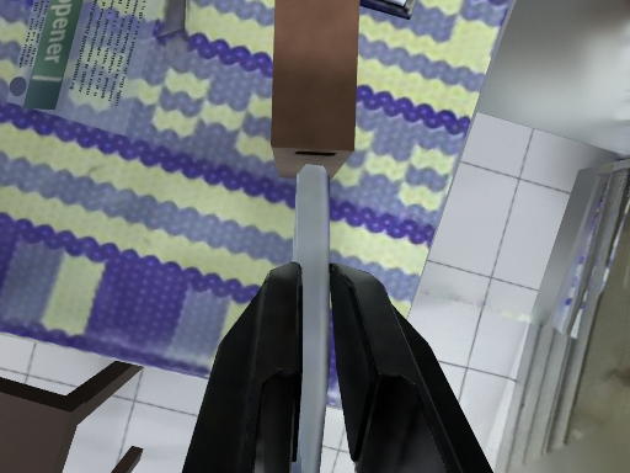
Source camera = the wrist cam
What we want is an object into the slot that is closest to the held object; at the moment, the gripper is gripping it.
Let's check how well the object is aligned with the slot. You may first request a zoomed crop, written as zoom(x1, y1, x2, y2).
zoom(210, 80, 390, 260)
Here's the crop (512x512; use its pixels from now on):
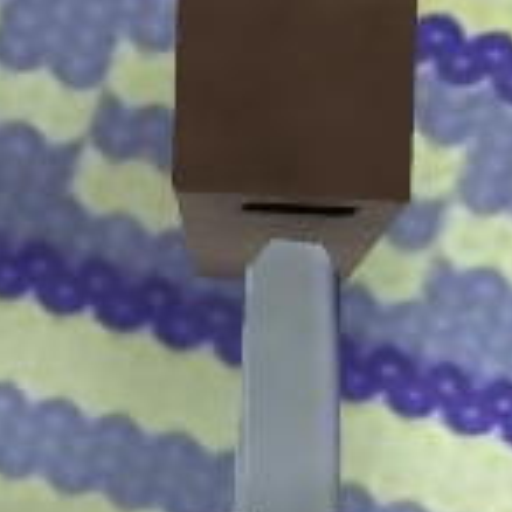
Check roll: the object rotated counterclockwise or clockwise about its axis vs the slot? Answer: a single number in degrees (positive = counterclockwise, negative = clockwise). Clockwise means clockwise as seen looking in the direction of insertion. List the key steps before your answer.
Across its leading end, its midline runs from [262, 239] to [327, 247]
Matched to the slot, that would run from [261, 241] to [328, 245]
So it's rolled about 12° clockwise
Final answer: -12
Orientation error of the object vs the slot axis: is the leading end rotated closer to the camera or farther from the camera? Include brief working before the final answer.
If it were straight, the object would be seen about 79° from end-on
It's seen about 72° from end-on
Its tail end leans 79 - 72 = 7° closer to the camera, so its leading end points farther from the camera
Final answer: farther
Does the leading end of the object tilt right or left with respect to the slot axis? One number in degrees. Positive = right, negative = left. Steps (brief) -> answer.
Leading end at [294, 243]
20 mm back along its center line: [290, 413]
If it were straight, that would be at [289, 415]
The difference has a component of 0.6 px right
At about 8.64 px/mm, that's 0.6 / 8.64 = 0.1 mm
Its tail end leans asin(0.1 / 20) = 0° that way
Final answer: 0
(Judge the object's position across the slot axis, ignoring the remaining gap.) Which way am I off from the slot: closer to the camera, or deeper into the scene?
Deeper into the scene.
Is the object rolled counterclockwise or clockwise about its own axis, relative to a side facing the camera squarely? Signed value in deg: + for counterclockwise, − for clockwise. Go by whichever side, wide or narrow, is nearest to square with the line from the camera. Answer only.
-15
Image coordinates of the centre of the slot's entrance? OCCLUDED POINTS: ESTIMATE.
[299, 209]
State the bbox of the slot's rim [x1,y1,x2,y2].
[239, 202, 361, 216]
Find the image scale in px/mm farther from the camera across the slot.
2.1
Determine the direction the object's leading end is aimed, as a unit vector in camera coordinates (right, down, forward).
[0.03, -1.00, 0.09]
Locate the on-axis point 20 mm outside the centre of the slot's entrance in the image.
[293, 387]
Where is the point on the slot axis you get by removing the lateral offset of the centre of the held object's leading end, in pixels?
[298, 237]
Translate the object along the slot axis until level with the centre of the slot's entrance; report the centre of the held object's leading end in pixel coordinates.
[295, 216]
